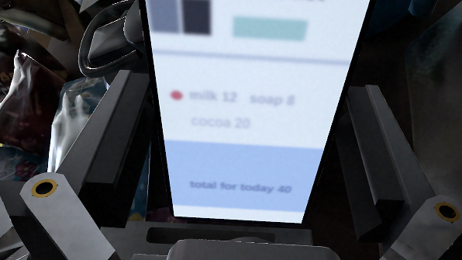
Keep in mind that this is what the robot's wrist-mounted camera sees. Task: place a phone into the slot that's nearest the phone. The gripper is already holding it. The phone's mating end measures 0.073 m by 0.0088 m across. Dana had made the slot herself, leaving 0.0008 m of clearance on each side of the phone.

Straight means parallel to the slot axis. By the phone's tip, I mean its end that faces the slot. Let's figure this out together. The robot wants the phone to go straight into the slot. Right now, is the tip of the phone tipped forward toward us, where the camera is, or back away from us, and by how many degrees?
Back away from us, 1.5 degrees.
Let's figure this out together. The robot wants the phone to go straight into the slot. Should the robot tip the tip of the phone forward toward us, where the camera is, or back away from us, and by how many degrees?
Forward toward us, 1.5 degrees.
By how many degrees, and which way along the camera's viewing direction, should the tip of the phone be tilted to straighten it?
1.5° toward the camera
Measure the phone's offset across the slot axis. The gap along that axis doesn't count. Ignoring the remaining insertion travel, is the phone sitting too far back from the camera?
Yes.
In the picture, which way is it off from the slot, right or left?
right
